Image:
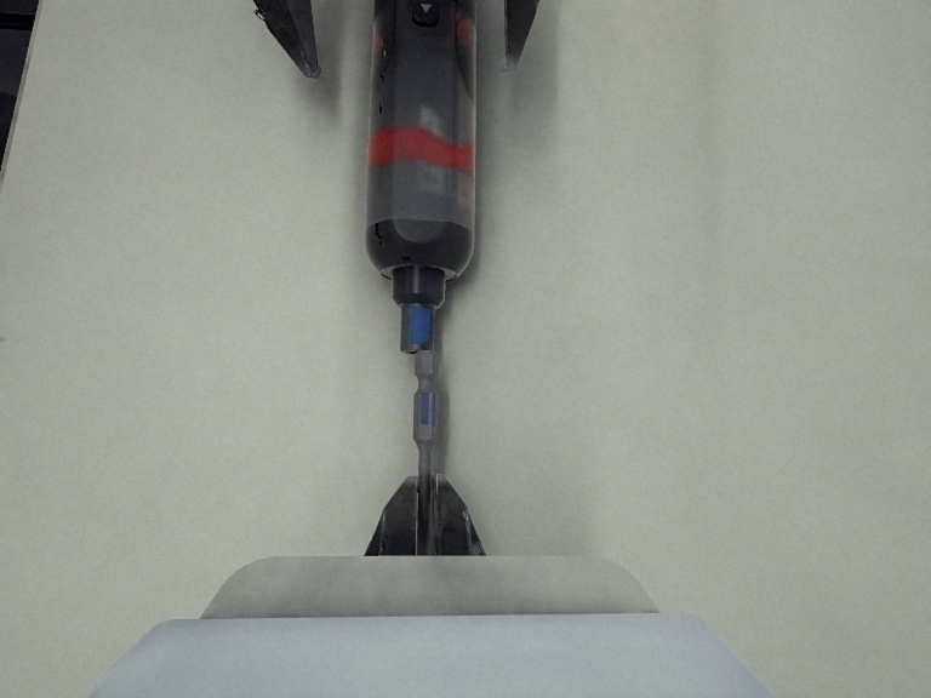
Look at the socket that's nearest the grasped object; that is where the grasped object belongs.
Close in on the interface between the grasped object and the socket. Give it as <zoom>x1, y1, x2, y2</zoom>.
<zoom>350, 330, 480, 460</zoom>
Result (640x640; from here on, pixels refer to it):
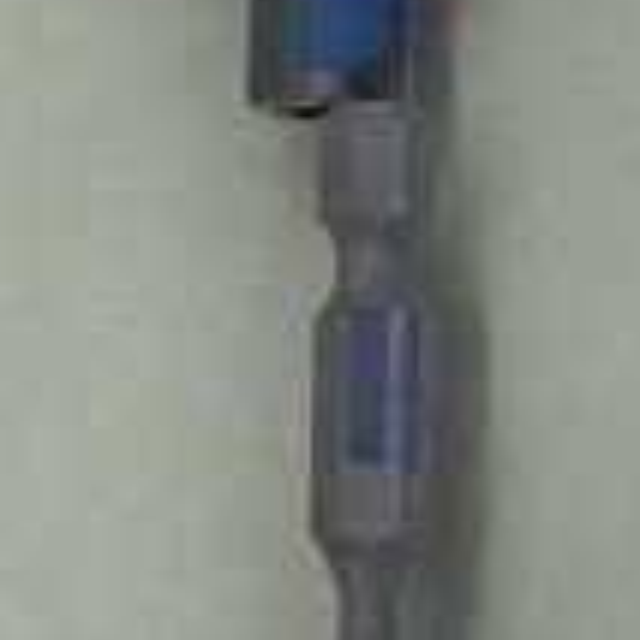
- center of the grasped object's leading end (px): (379, 107)
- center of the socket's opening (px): (329, 113)
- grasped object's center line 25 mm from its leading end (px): (370, 527)
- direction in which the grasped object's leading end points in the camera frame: [0.01, -0.98, 0.18]
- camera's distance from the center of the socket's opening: 17.2 cm
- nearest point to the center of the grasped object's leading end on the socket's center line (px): (328, 119)
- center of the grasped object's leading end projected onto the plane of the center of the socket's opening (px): (379, 101)
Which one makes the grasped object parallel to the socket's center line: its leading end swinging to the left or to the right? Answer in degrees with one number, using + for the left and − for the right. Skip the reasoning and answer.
0
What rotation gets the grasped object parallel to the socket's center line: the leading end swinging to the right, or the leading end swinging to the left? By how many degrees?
0°
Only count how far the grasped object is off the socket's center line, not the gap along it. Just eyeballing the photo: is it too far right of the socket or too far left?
It's too far right.
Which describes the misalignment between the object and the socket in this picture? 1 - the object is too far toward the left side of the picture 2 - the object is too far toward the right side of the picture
2
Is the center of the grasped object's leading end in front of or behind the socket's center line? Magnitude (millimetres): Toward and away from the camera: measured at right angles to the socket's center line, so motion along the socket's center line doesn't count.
Can't tell exactly from this view: somewhere between 16 mm in front and 2 mm in front. A closer look or another angle would help.
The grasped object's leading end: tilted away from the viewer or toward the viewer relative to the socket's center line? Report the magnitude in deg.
away, 4°
